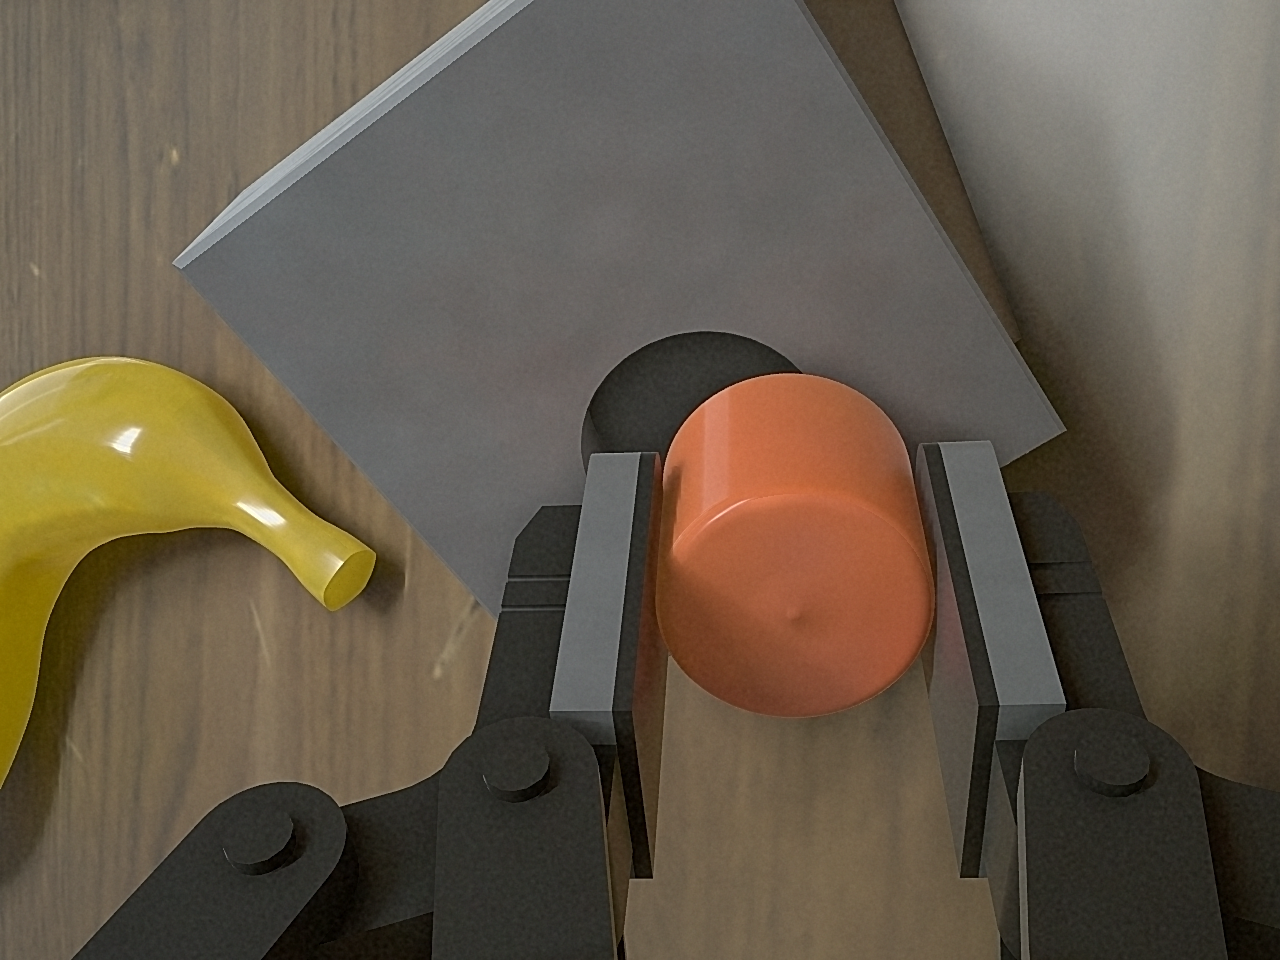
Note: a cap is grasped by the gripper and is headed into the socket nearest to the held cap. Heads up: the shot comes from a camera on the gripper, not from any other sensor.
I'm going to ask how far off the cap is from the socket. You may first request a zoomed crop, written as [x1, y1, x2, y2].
[410, 80, 1160, 830]
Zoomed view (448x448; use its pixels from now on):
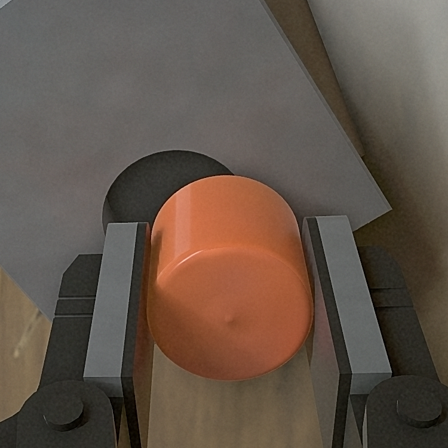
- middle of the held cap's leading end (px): (224, 242)
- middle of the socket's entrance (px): (175, 218)
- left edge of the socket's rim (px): (103, 228)
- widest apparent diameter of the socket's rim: 147 px
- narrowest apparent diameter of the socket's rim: 131 px
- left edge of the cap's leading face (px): (151, 249)
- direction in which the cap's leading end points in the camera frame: [0.07, -0.48, 0.88]
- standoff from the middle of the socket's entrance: 8 mm
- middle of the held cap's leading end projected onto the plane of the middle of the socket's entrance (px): (221, 222)

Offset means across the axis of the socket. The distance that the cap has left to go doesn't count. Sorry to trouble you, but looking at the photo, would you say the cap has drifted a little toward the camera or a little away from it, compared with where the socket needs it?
away

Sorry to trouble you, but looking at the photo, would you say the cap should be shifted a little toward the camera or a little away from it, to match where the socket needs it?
toward

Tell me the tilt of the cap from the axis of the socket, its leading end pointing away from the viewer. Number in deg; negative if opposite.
0

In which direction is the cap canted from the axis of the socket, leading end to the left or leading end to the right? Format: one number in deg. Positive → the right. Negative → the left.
3

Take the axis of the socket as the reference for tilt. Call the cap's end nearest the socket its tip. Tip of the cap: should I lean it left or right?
Left.
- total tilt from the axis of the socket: 3 degrees
